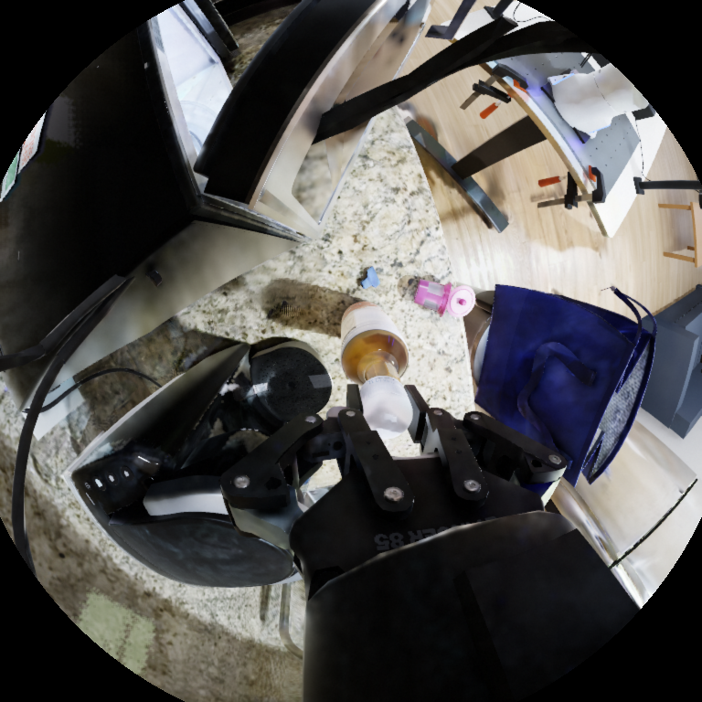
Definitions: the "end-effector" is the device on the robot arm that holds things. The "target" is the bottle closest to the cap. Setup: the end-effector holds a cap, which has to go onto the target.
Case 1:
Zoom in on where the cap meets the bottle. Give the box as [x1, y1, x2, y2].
[330, 320, 460, 450]
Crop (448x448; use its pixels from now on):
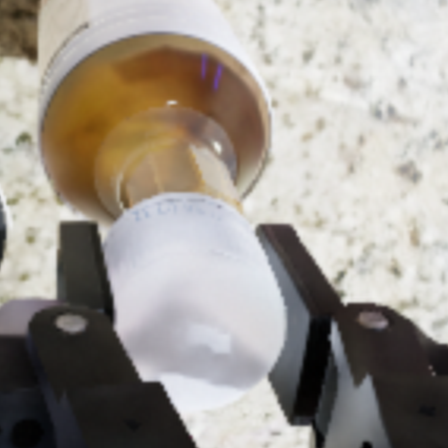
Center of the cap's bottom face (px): [179, 271]
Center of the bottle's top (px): [193, 236]
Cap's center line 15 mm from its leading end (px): [187, 309]
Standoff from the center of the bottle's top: 3.49 cm
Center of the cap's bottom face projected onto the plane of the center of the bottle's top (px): [157, 187]

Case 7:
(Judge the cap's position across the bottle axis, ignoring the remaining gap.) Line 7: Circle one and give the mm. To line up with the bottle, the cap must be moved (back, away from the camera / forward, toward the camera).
Back, away from the camera, 13.9 mm

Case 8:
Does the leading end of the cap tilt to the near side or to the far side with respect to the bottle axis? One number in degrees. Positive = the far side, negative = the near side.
6

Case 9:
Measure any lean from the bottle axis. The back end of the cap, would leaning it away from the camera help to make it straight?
Yes
